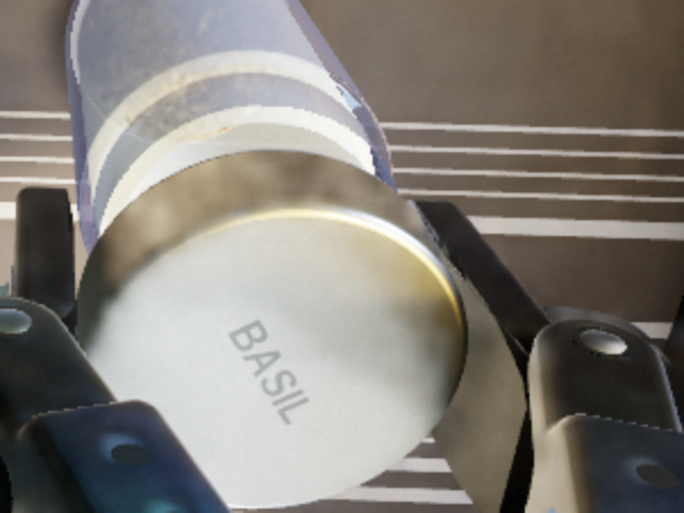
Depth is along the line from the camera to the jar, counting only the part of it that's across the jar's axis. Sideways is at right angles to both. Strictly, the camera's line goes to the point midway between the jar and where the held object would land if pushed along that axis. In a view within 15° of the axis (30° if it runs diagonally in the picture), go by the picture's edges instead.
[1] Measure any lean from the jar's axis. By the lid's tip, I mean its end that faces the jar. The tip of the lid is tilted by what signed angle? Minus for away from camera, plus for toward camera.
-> +4°
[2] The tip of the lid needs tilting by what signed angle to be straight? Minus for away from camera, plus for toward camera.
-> -4°
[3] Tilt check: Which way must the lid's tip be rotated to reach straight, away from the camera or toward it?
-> The tip must be rotated 4° away from the camera.
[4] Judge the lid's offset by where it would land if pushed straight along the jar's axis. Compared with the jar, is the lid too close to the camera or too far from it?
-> Too far
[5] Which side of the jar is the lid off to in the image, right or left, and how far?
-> Left, 1.8 mm
